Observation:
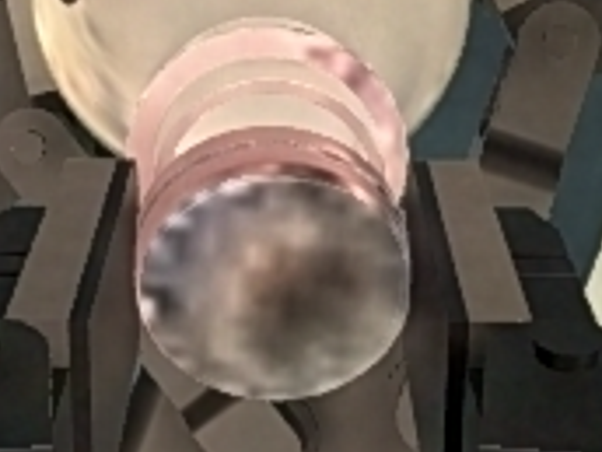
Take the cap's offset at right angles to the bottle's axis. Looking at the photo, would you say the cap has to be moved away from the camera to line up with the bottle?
No
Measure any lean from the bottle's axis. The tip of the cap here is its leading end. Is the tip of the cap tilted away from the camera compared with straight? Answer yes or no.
no
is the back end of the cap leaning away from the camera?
yes
